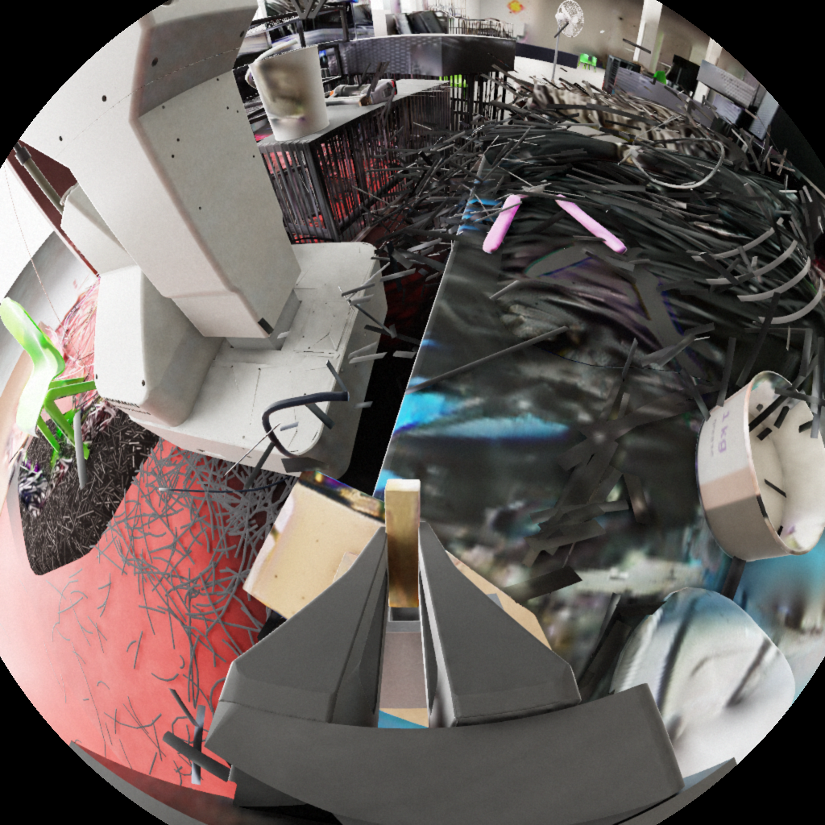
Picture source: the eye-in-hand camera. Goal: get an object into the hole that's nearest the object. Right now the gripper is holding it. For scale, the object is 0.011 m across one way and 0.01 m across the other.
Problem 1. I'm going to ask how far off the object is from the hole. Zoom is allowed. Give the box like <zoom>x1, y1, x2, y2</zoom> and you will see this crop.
<zoom>320, 480, 500, 660</zoom>
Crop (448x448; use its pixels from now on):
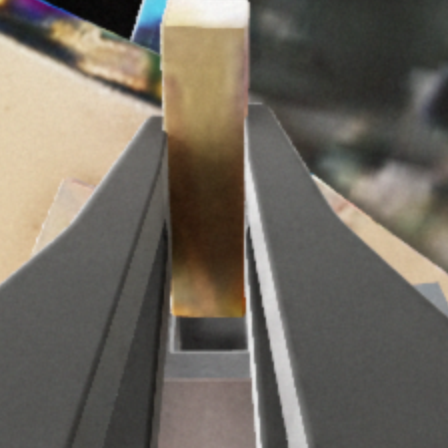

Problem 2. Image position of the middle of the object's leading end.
(210,297)

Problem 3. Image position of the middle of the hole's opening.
(212,330)

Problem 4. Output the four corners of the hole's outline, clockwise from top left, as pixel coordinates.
(175,311), (248,311), (251,350), (173,351)

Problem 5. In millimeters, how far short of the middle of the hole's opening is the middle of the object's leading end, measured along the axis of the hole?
7.9 mm

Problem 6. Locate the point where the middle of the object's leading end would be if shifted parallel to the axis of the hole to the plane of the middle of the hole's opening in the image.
(211,336)

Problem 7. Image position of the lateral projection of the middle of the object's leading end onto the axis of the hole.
(211,291)

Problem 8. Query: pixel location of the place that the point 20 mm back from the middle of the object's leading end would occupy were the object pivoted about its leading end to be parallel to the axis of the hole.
(207,185)

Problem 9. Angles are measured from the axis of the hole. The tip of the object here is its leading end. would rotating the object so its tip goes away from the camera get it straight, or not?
no

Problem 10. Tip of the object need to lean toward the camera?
Yes

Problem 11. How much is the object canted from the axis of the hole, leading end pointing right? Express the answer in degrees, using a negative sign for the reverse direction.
-0.4

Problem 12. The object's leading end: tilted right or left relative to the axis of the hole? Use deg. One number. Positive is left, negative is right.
+0.4

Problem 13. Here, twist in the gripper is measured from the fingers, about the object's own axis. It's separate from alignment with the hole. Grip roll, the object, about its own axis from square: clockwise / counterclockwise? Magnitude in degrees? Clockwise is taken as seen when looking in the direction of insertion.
1.7° clockwise

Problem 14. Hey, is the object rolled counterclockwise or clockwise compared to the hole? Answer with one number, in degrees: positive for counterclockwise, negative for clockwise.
-2.4

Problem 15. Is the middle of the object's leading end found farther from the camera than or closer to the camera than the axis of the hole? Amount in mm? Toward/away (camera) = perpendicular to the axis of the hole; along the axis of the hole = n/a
1.6 mm closer

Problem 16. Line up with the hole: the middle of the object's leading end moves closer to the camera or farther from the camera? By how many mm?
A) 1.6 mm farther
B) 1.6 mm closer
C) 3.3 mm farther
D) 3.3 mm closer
A
